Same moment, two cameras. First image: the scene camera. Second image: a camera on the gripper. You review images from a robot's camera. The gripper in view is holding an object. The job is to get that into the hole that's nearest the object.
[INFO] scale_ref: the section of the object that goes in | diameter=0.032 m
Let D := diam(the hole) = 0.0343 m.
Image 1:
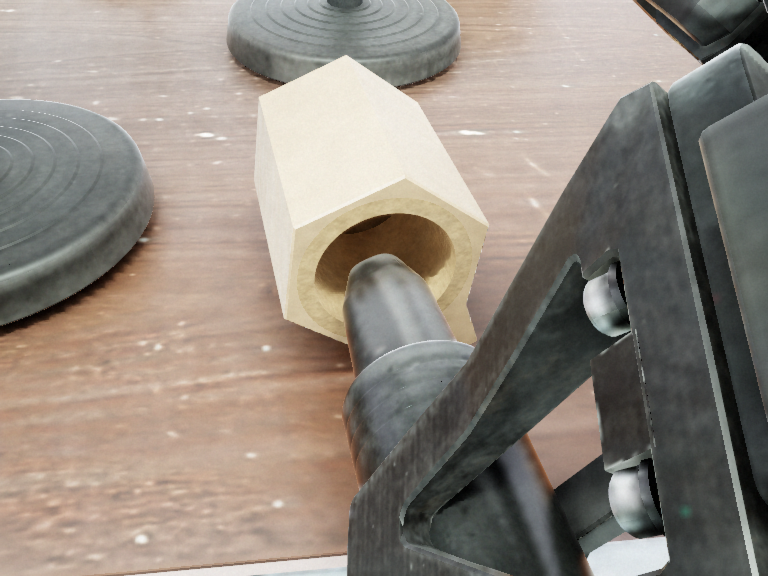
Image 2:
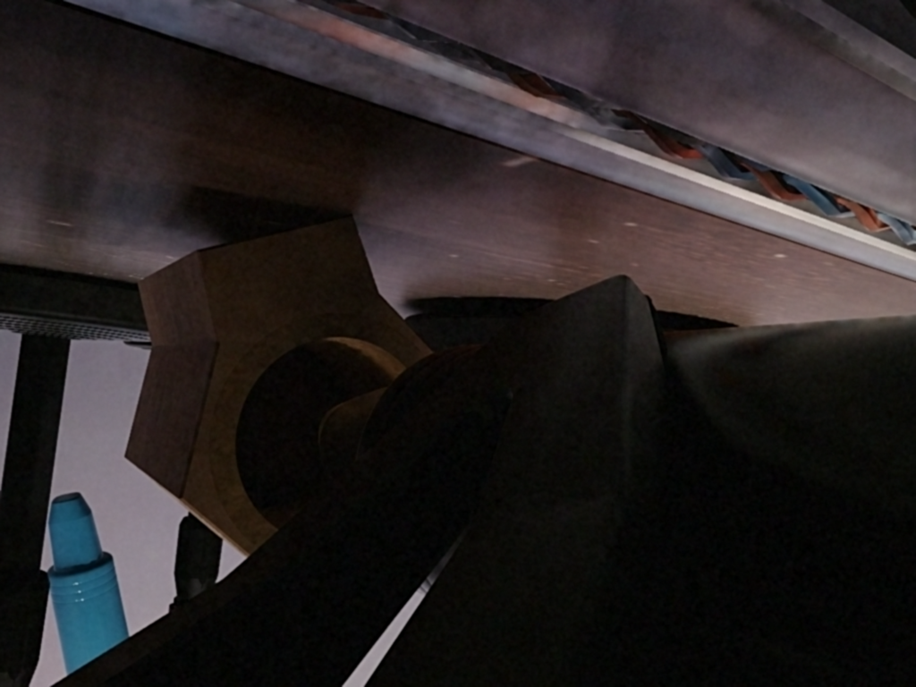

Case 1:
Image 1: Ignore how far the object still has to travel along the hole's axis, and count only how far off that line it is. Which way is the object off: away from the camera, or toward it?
toward

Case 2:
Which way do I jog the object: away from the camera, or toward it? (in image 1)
away

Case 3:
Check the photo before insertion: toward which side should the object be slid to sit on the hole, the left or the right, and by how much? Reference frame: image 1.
The right, 2.1 mm

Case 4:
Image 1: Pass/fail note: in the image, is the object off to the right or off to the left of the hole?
Off to the left
